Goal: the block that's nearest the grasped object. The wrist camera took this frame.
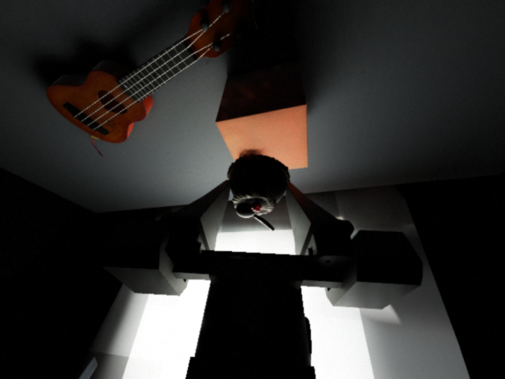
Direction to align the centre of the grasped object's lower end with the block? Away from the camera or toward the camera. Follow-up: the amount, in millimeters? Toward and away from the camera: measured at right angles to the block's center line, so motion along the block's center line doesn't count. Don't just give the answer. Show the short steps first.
Leading end at [258, 175], block at [266, 147]
Gap along the axis ≈ 58.6 mm
Pushed straight on, it lands at [260, 137]
Its miss has a component of 9.3 px toward the camera
Scale that way ≈ 0.61 px/mm
Offset = 9.3 / 0.61 = 15.2 mm
=> Away, 15.2 mm
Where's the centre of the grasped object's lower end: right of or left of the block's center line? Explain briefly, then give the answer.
Leading end at [258, 175], block at [266, 147]
Gap along the axis ≈ 58.6 mm
Pushed straight on, it lands at [260, 137]
Its miss has a component of 6.4 px left
Scale that way ≈ 0.8 px/mm
Offset = 6.4 / 0.8 = 8.0 mm
=> Left
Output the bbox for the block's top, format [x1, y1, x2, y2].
[214, 103, 308, 175]
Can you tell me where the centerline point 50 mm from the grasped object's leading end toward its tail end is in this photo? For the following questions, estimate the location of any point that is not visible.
[255, 219]
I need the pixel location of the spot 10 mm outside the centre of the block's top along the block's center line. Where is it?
[266, 152]
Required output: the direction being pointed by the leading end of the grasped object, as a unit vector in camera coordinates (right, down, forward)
[0.08, -0.83, 0.56]
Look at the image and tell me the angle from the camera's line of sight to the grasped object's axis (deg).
52°
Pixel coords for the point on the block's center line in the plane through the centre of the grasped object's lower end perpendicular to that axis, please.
[265, 184]
